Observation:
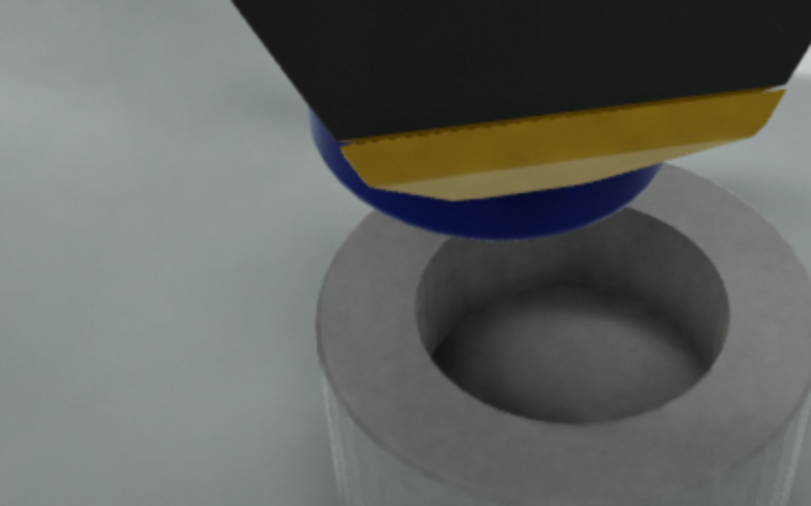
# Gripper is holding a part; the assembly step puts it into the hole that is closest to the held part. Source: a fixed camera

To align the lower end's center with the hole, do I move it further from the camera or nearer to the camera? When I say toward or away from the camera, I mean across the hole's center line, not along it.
Further

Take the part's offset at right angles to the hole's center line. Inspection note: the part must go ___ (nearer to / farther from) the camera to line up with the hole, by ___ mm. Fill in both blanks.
Farther from, 2.4 mm

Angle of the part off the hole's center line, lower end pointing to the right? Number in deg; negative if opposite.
-2.5

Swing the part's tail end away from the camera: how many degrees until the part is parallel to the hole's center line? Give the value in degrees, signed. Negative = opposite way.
1.0

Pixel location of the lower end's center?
(493, 127)

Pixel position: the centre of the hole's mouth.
(574, 302)

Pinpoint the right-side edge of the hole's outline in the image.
(729, 304)

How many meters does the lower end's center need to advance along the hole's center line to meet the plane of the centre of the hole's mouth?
0.0330 m

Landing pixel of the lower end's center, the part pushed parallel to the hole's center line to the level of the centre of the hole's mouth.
(495, 313)

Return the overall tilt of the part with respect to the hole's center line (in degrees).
2.7°
